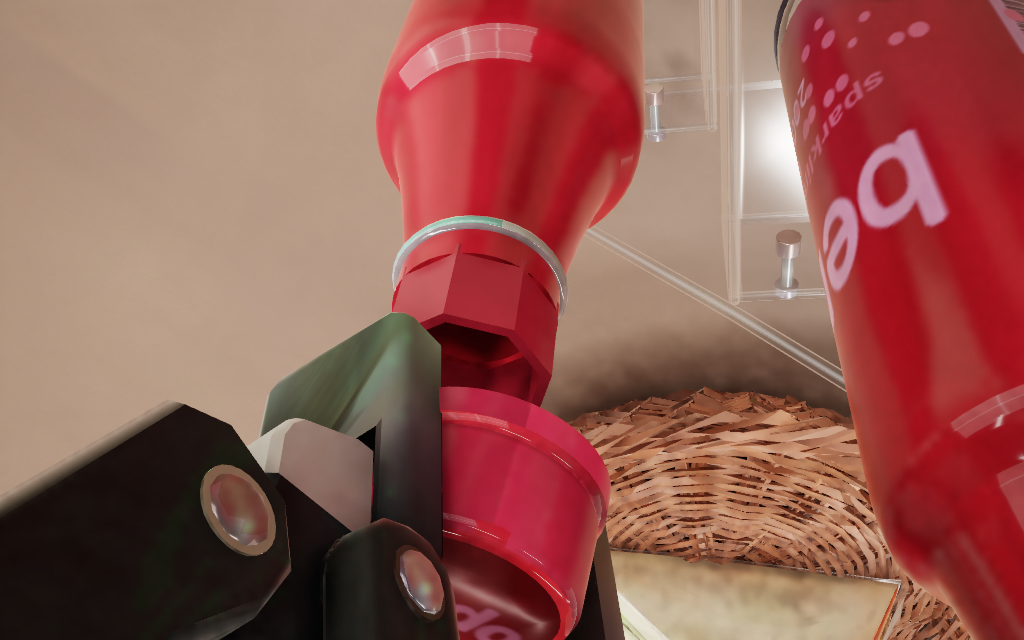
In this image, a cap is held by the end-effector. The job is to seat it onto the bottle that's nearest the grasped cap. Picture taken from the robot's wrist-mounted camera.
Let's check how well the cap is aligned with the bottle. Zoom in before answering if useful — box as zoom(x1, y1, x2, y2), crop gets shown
zoom(230, 120, 730, 620)
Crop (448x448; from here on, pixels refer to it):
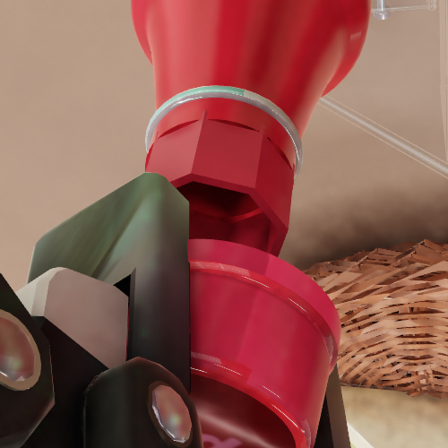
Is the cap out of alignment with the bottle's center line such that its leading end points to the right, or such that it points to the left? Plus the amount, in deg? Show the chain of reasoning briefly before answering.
Leading end at (233, 312)
10 mm back along its center line: (212, 375)
If it were straight, that would be at (223, 375)
The difference has a component of 10.8 px to the left
At about 7.98 px/mm, that's 10.8 / 7.98 = 1.4 mm
Its rear end leans asin(1.4 / 10) = 8° that way, so its leading end points to the right
=> Right, 8 deg
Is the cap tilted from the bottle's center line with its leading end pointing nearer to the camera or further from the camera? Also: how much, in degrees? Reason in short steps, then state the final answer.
If it were straight, the cap would be seen about 52° from end-on
It's seen about 56° from end-on
Its rear end leans 56 - 52 = 4° further from the camera, so its leading end points nearer to the camera
=> Nearer, 4 deg
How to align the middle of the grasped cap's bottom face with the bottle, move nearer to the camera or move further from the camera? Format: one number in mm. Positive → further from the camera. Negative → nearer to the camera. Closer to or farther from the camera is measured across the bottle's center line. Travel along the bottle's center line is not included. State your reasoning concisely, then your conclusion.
Leading end at (233, 312), bottle at (208, 233)
Gap along the axis ≈ 16.4 mm
Pushed straight on, it lands at (246, 224)
Its miss has a component of 15.1 px nearer to the camera
Scale that way ≈ 4.62 px/mm
Offset = 15.1 / 4.62 = 3.3 mm
=> +3.3
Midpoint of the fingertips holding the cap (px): (195, 289)
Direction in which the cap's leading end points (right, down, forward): [0.25, -0.70, 0.68]
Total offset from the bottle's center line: 6.3 mm
